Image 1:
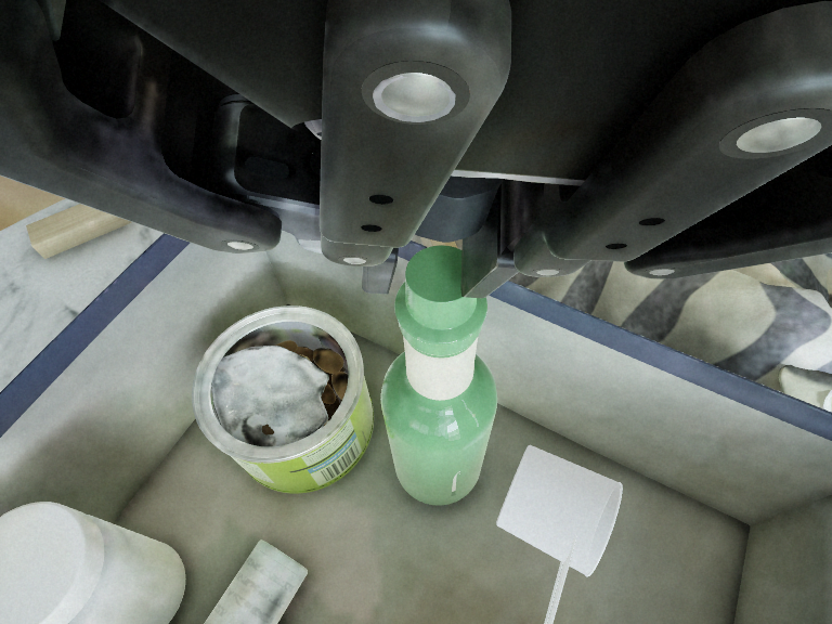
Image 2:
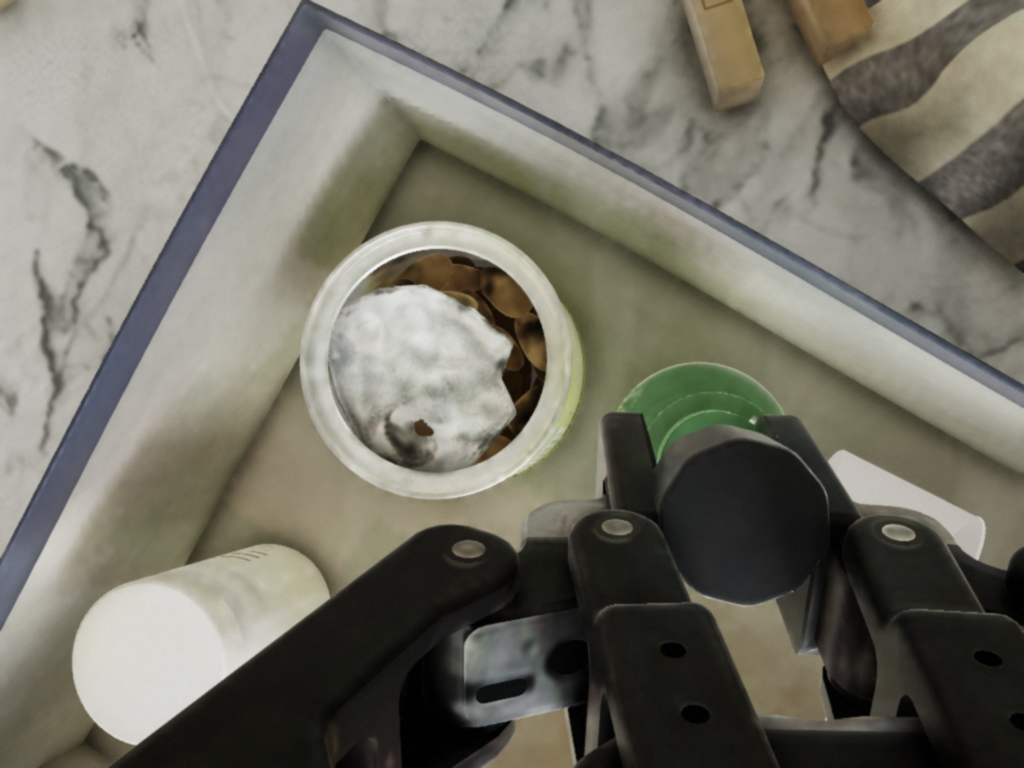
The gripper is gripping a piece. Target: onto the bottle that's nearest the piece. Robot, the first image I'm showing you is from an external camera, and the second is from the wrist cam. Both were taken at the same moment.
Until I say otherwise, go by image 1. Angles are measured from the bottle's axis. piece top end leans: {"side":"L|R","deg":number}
{"side":"R","deg":8}
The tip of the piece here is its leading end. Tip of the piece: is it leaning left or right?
Left.
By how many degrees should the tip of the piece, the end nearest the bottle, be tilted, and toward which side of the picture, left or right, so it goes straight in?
8° to the right
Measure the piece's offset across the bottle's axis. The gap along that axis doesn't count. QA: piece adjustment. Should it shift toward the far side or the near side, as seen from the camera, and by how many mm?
Far side, 3 mm
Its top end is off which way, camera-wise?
Toward the camera.
